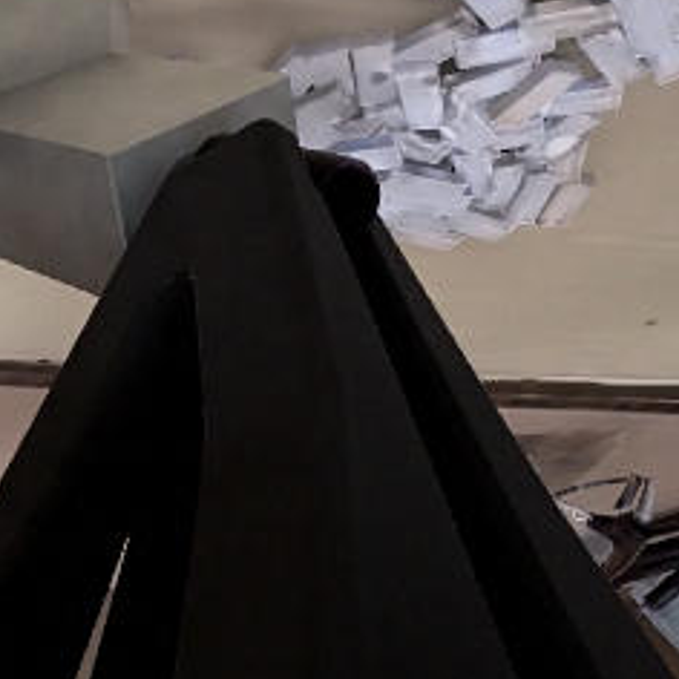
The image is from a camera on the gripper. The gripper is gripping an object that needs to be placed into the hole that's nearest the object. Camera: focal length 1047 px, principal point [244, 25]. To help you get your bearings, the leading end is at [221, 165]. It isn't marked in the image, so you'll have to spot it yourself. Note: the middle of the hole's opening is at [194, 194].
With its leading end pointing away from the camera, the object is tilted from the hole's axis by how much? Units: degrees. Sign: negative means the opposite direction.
13

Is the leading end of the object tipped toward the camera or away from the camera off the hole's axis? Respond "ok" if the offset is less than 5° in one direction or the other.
away

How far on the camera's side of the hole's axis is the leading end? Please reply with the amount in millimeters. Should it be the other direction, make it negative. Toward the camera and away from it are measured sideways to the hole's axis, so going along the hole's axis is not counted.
0

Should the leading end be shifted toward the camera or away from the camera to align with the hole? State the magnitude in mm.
0 mm

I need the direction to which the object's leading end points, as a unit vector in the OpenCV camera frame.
[-0.53, -0.01, 0.85]

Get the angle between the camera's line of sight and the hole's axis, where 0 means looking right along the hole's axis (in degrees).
44°

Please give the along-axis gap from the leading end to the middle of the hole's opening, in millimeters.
3 mm

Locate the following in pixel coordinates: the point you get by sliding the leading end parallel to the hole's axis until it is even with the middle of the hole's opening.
[202, 161]
